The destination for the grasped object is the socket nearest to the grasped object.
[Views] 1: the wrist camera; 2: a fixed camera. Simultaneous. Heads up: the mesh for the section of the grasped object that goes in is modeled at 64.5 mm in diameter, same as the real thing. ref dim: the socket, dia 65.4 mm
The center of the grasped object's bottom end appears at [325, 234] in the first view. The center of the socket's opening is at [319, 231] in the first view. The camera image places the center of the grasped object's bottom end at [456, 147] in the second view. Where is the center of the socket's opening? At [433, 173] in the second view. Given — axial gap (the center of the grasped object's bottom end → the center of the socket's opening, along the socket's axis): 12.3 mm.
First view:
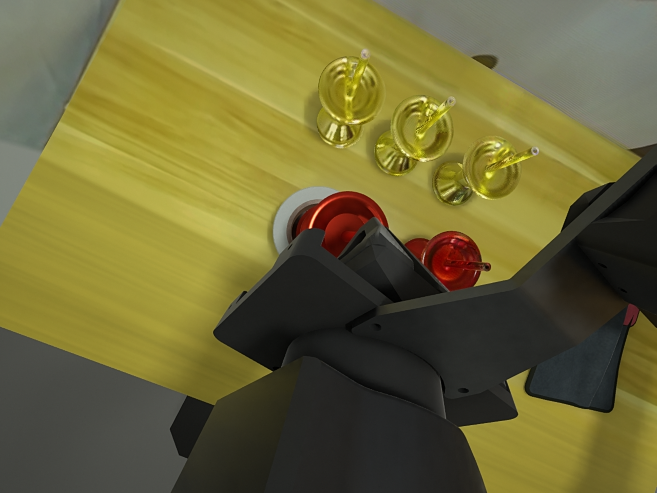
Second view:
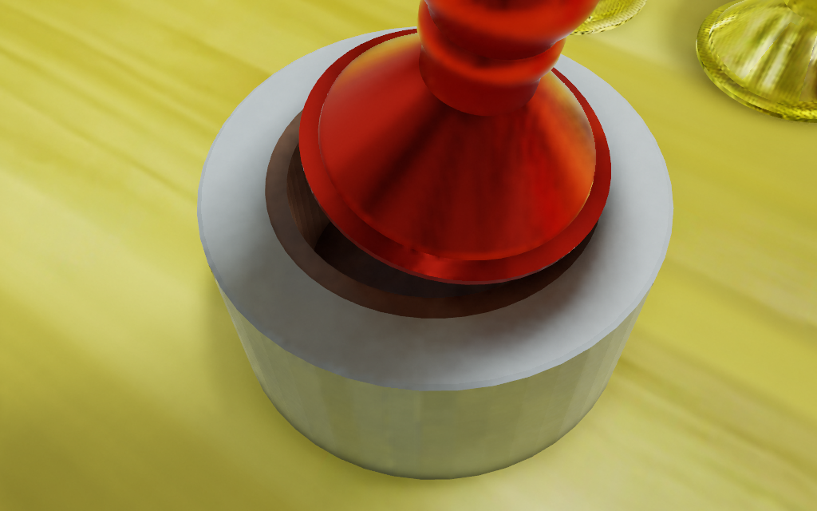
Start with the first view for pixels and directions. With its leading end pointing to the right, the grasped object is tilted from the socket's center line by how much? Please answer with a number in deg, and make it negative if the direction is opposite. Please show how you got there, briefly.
Leading end at [325, 234]
50 mm back along its center line: [339, 235]
If it were straight, that would be at [331, 231]
The difference has a component of 8.5 px to the right
At about 1.09 px/mm, that's 8.5 / 1.09 = 7.8 mm
Its back end leans asin(7.8 / 50) = 9° that way, so its leading end points to the left
Answer: -9
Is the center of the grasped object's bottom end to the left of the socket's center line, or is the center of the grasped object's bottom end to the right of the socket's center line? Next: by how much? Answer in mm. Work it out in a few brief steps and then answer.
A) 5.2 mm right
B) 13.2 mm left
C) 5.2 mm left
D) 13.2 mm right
Leading end at [325, 234], socket at [319, 231]
Gap along the axis ≈ 12.3 mm
Pushed straight in, it lands at [324, 234]
Its miss has a component of 4.5 px to the right
Scale that way ≈ 0.87 px/mm
Offset = 4.5 / 0.87 = 5.2 mm
Answer: A
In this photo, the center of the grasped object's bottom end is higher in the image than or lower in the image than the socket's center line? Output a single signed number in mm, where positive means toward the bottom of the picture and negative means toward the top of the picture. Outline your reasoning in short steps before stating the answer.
Leading end at [325, 234], socket at [319, 231]
Gap along the axis ≈ 12.3 mm
Pushed straight in, it lands at [324, 234]
Its miss has a component of 2.7 px toward the bottom of the picture
Scale that way ≈ 0.87 px/mm
Offset = 2.7 / 0.87 = 3.1 mm
Answer: 3.1
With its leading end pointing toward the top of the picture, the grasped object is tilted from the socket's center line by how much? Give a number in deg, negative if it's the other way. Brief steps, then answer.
Leading end at [325, 234]
50 mm back along its center line: [339, 235]
If it were straight, that would be at [331, 231]
The difference has a component of 4.1 px toward the bottom of the picture
At about 1.11 px/mm, that's 4.1 / 1.11 = 3.7 mm
Its back end leans asin(3.7 / 50) = 4° that way, so its leading end points toward the top of the picture
Answer: 4
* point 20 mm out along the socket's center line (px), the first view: [321, 230]
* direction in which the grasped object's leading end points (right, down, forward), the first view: [-0.27, -0.07, 0.96]
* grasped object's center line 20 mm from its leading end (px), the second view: [475, 80]
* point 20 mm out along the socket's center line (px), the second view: [433, 107]
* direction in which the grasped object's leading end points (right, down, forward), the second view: [-0.12, 0.49, 0.86]
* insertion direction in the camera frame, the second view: [0.02, 0.58, 0.82]
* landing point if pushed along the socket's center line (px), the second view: [454, 186]
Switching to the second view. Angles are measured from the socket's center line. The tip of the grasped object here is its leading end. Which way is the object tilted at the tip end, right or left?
Left
